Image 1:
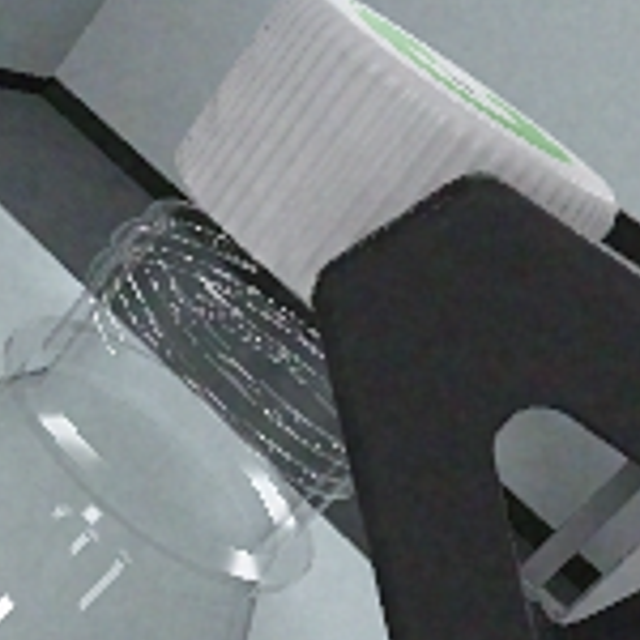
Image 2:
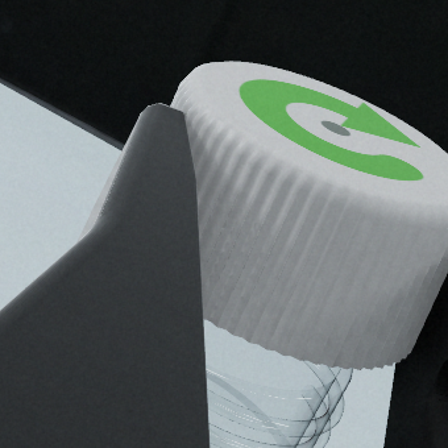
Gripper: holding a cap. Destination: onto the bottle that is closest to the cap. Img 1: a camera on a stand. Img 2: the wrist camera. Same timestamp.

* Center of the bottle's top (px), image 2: (233, 310)
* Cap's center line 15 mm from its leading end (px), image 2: (328, 146)
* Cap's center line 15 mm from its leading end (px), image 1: (447, 106)
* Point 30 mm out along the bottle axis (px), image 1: (537, 3)
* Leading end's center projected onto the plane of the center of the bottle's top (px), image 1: (294, 304)
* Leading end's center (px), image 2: (268, 278)
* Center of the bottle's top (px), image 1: (285, 301)

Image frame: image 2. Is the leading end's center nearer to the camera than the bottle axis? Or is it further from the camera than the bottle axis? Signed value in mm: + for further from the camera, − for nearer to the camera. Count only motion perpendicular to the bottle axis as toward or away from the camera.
-0.5

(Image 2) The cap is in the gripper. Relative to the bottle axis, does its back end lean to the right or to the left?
Left

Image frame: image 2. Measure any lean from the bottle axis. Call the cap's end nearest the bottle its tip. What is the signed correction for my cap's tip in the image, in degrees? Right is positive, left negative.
-4°
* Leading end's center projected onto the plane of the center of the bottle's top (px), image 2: (246, 320)

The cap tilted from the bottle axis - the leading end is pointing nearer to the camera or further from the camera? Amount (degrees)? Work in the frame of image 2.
Nearer, 3 degrees

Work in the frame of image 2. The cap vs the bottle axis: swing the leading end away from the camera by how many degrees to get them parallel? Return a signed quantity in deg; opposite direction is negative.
3
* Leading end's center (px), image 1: (334, 257)
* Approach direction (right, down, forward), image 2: [-0.44, 0.85, 0.28]

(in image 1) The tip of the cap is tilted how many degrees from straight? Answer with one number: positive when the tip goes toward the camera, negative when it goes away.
-3°
